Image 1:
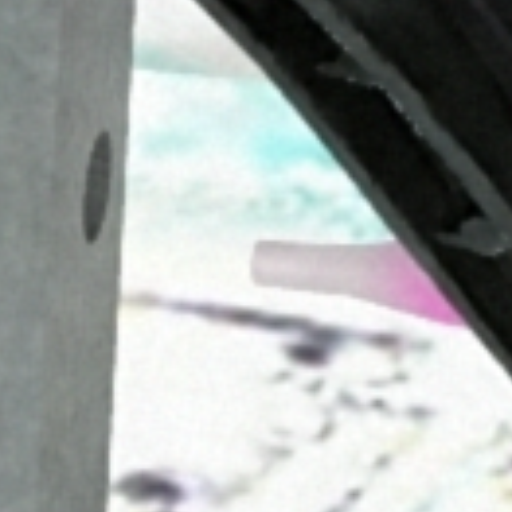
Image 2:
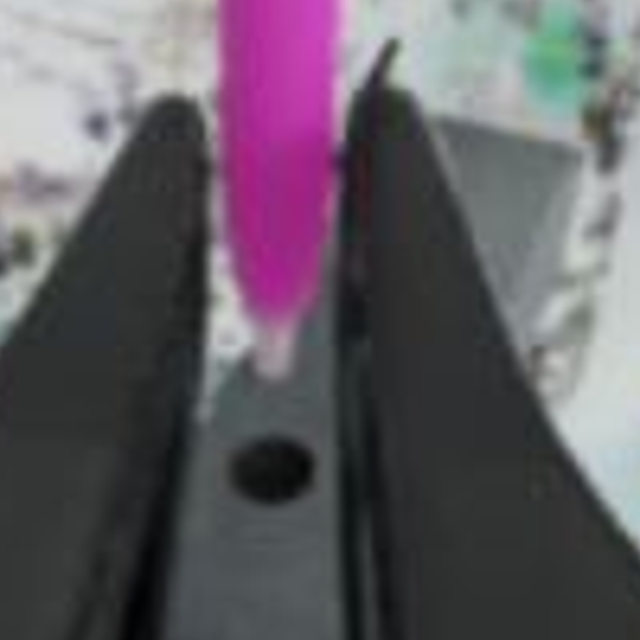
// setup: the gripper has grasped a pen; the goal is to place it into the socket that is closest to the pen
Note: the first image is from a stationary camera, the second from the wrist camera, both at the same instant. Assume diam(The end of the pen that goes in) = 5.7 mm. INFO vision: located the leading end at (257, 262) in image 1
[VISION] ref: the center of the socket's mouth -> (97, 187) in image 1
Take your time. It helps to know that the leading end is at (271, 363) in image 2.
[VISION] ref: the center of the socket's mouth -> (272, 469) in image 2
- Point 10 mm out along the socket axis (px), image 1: (261, 207)
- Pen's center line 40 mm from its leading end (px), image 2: (277, 30)
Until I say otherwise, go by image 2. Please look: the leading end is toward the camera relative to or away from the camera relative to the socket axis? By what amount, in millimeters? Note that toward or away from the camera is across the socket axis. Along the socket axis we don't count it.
Away, 4.3 mm
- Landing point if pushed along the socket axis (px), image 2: (277, 428)
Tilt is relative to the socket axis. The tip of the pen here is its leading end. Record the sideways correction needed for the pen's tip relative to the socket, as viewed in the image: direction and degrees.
Right, 2°
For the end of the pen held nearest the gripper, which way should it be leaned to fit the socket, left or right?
left
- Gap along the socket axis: 9.7 mm
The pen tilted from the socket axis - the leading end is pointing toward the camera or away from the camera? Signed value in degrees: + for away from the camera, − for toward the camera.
6
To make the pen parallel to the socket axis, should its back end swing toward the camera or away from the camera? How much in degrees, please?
Away, 6°
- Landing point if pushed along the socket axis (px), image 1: (99, 242)
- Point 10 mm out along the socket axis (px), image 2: (266, 403)
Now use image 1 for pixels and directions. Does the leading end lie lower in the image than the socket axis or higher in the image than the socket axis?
Lower
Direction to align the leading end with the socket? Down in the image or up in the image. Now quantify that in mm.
Up, 3.3 mm
